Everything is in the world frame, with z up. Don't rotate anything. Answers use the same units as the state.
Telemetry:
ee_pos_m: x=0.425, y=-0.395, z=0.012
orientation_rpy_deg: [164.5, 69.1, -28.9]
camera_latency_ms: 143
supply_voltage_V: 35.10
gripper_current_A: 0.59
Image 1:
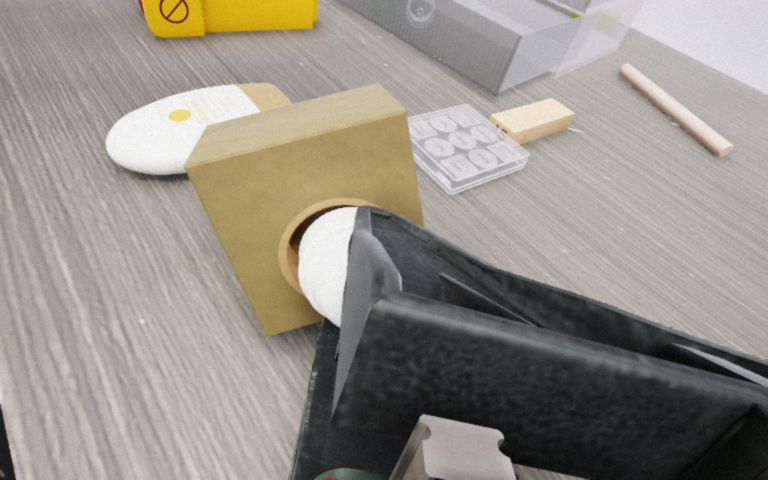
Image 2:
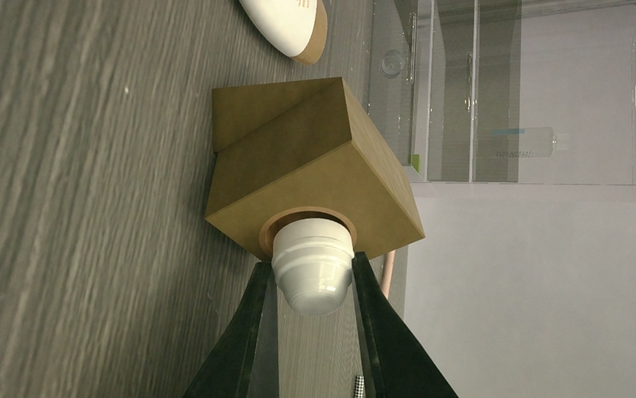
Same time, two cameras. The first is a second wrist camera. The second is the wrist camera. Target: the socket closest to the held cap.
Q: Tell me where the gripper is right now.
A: x=0.425, y=-0.395, z=0.012
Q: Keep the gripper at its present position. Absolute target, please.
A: x=0.425, y=-0.395, z=0.012
